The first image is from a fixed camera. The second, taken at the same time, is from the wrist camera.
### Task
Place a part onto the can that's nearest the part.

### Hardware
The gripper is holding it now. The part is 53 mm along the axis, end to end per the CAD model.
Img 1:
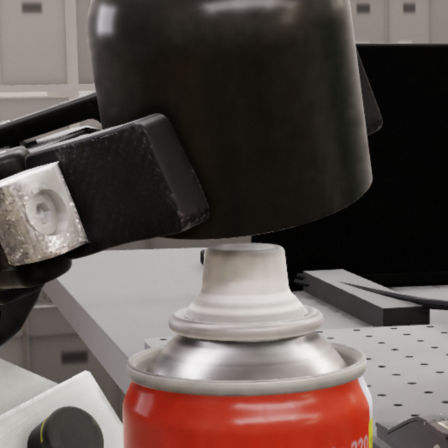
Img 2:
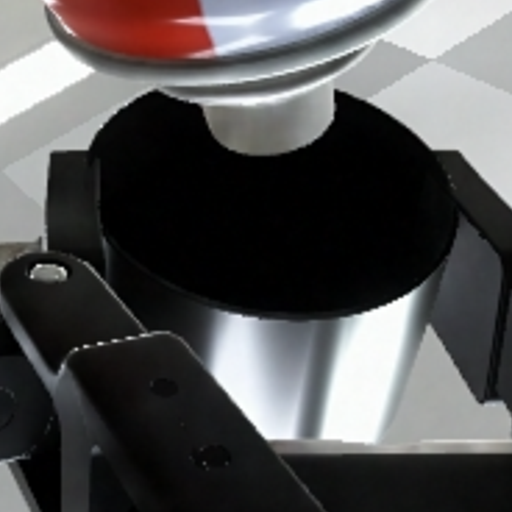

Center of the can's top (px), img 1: (244, 246)
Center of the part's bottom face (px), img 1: (244, 193)
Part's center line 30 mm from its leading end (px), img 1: (223, 49)
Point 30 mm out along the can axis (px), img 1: (242, 101)
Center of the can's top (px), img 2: (272, 120)
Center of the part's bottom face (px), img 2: (265, 178)
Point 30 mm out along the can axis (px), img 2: (303, 279)
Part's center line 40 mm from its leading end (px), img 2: (238, 358)
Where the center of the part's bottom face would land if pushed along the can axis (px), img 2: (251, 114)
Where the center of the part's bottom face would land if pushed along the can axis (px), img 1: (245, 248)
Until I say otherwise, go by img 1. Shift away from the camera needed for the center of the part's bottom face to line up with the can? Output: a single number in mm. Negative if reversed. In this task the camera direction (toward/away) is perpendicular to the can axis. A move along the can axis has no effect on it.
+3.4
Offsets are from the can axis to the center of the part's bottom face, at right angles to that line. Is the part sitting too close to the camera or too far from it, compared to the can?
Too close
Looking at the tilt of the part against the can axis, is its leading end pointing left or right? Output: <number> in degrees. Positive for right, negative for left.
+7
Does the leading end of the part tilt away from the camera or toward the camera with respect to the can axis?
Away
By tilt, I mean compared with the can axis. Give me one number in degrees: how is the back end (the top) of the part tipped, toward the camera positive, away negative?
+14°
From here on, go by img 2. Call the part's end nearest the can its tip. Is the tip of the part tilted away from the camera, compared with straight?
No
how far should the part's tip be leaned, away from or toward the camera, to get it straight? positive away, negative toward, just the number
+3°
